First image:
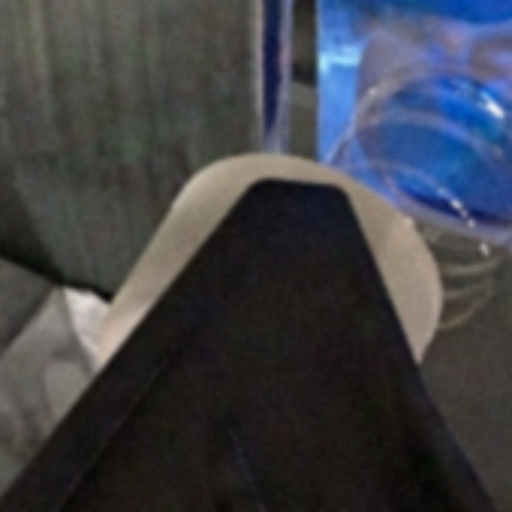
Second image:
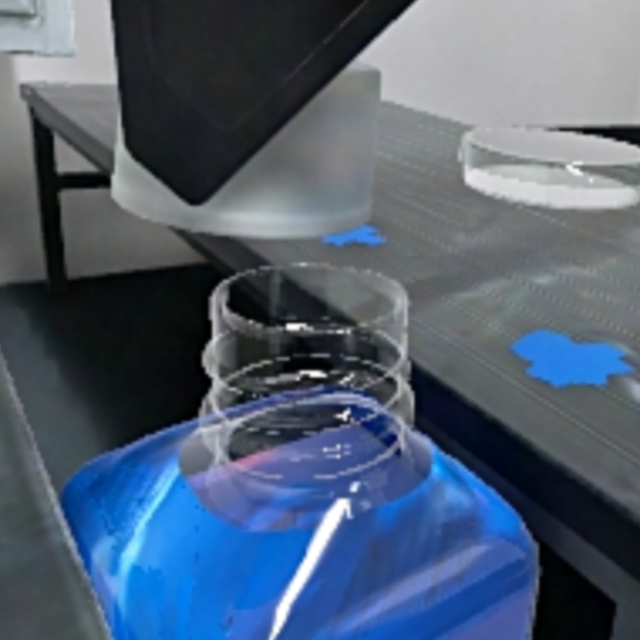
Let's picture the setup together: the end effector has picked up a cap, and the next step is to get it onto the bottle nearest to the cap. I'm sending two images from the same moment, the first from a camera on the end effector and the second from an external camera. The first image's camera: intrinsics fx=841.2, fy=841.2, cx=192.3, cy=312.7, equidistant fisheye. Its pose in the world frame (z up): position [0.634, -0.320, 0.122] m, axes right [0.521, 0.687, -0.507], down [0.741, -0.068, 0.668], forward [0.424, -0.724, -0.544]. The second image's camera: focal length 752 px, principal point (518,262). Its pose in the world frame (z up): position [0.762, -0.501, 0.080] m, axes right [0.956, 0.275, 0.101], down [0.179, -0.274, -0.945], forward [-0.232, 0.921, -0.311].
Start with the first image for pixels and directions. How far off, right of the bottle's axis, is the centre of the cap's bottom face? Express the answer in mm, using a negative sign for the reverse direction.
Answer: -10.1
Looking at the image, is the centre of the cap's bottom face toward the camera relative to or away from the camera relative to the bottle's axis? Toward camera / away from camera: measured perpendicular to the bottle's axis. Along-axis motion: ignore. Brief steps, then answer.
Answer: The first image: leading end at (303,268), bottle at (392,254)
The second image: leading end at (248,203), bottle at (311,293)
Let g be the gap along the axis, d the offset away from the first image's camera, and s the offset to the right in the first image
s ≈ -10.1 mm
In the first image it looks 7.9 mm out along the axis: 0.72 g + 0.69 d + 0.04 s = 7.9
In the second image it looks 15.0 mm out along the axis: 0.93 g - 0.36 d + 0.05 s = 15.0
Solving: g = 15.2 mm, d = -3.8 mm
=> toward
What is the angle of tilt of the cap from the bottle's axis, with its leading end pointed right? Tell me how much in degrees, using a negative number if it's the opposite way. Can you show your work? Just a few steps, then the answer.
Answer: Leading end at (303,268)
10 mm back along its center line: (277,319)
If it were straight, that would be at (271,316)
The difference has a component of 6.0 px right
At about 7.43 px/mm, that's 6.0 / 7.43 = 0.8 mm
Its rear end leans asin(0.8 / 10) = 5° that way, so its leading end points left
=> -5
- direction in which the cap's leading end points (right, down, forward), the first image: [0.44, -0.71, 0.55]
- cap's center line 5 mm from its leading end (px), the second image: (250,174)
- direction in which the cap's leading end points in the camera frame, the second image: [-0.18, 0.94, 0.28]
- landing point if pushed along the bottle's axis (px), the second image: (249,287)
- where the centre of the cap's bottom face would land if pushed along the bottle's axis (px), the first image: (346,205)
